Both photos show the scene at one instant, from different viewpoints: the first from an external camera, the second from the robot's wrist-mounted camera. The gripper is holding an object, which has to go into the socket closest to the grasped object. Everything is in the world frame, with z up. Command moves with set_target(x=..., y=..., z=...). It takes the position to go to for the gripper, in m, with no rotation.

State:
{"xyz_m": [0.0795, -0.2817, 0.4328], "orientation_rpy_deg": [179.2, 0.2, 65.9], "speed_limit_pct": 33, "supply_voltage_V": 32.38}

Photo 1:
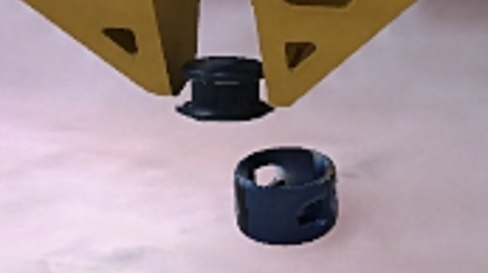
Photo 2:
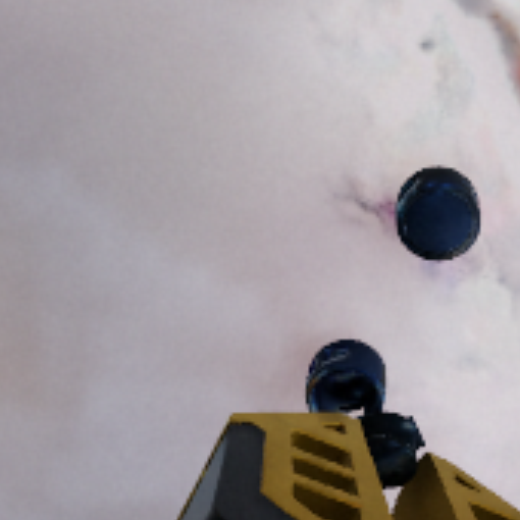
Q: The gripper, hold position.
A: set_target(x=0.0795, y=-0.2817, z=0.4328)
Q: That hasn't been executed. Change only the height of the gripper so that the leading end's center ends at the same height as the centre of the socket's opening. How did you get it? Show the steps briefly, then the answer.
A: Now at [0.0795, -0.2817, 0.4328]
Move by [0.0000, 0.0000, -0.0111]
x: 0.0795 + 0.0000 = 0.0795
y: -0.2817 + 0.0000 = -0.2817
z: 0.4328 - 0.0111 = 0.4217
Final answer: set_target(x=0.0795, y=-0.2817, z=0.4217)
